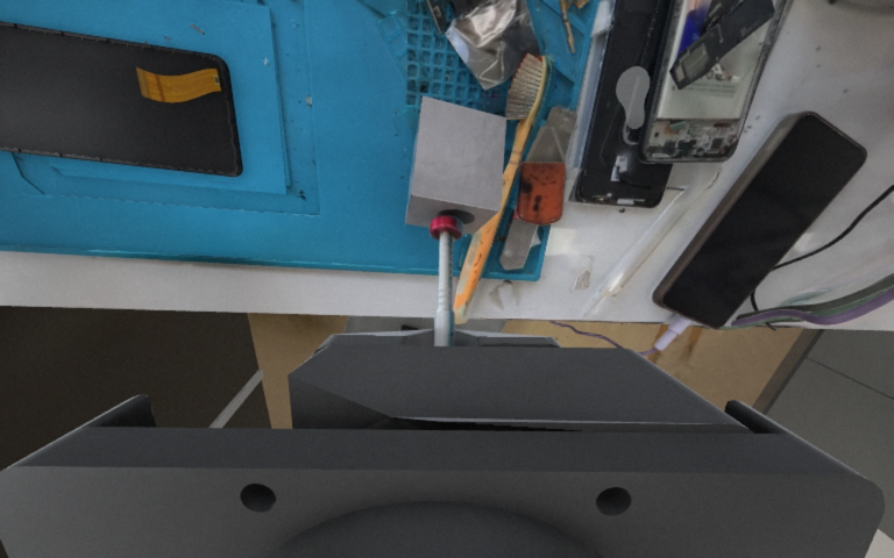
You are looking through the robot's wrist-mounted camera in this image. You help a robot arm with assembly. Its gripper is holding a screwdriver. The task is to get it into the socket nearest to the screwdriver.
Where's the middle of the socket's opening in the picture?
[455, 217]

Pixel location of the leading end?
[446, 224]

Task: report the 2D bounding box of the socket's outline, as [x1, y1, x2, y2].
[435, 209, 475, 224]

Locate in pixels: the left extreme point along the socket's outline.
[435, 215]

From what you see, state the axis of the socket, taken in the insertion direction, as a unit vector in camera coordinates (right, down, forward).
[0.09, -0.99, 0.14]

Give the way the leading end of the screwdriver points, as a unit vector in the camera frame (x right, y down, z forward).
[0.02, -0.94, 0.35]

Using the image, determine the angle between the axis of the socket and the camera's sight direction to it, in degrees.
69

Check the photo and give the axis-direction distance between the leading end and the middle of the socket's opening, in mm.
3.9

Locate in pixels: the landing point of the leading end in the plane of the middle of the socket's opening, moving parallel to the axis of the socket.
[447, 217]

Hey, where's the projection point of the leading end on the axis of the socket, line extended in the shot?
[455, 223]

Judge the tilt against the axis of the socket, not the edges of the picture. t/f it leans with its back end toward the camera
true

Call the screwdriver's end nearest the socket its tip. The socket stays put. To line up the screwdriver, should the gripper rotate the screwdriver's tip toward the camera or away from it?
Rotate the tip 12° toward the camera.

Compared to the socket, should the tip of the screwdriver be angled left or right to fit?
Right.
